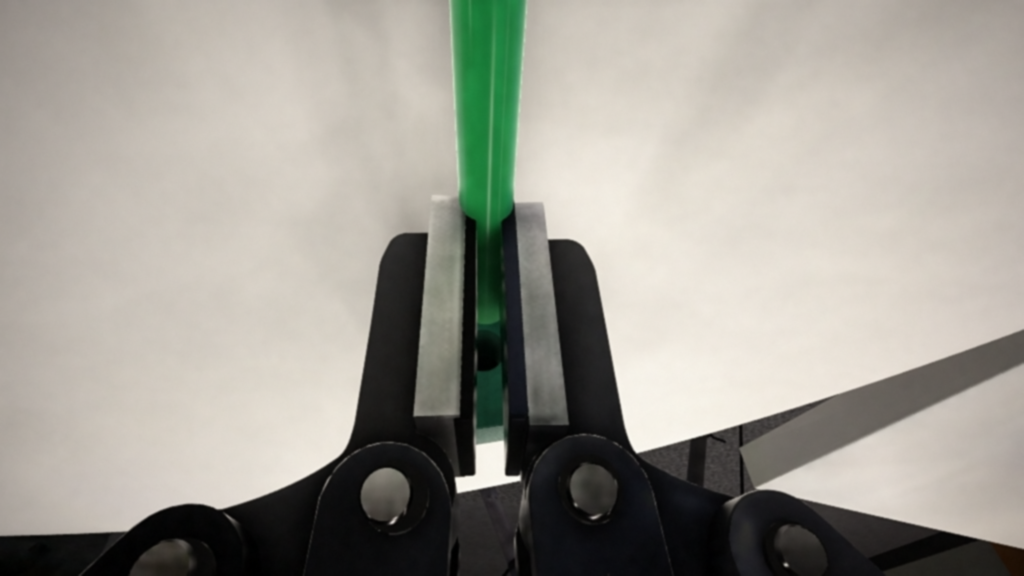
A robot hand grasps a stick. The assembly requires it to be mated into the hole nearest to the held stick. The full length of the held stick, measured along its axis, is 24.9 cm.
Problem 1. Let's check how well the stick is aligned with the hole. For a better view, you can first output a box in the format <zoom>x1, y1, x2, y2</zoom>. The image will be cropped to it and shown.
<zoom>340, 170, 560, 390</zoom>
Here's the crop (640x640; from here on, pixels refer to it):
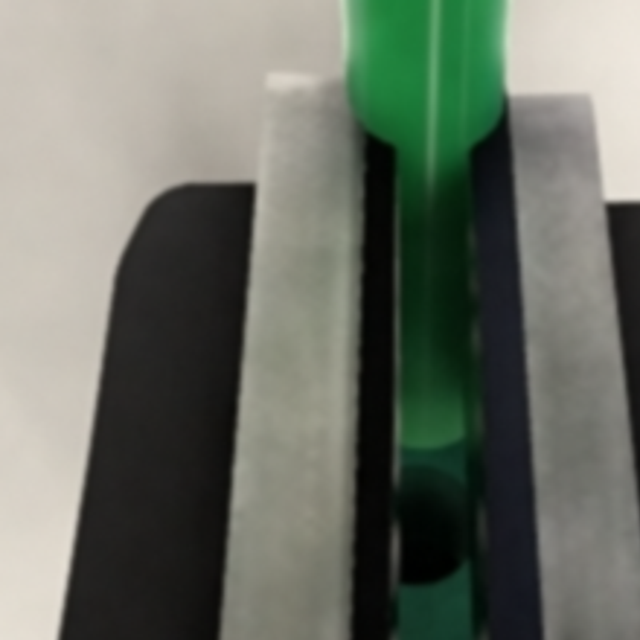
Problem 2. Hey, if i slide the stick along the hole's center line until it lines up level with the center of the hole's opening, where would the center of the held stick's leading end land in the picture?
(420, 494)
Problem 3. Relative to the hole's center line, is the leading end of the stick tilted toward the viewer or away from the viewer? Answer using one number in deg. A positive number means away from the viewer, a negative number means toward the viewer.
-16.0
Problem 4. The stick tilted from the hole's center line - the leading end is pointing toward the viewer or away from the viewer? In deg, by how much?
16.0 degrees toward
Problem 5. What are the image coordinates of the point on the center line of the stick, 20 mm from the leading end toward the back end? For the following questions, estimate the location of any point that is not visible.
(430, 185)
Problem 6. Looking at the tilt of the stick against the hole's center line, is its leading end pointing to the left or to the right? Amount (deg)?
0.1 degrees left
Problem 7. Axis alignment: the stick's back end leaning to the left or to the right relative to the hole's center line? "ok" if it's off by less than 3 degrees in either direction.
ok
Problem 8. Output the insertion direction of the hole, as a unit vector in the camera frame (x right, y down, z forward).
[-0.06, 0.37, 0.93]
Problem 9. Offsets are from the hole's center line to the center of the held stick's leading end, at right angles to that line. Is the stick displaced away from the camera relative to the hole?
Yes
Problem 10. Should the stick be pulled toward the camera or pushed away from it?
pulled
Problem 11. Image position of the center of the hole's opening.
(414, 523)
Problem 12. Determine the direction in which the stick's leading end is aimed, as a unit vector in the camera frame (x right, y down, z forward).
[-0.06, 0.61, 0.79]
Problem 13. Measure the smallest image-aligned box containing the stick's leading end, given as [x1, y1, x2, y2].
[361, 350, 484, 449]
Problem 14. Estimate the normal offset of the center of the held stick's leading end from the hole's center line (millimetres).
2.5
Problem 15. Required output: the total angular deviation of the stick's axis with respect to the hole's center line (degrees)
16.0
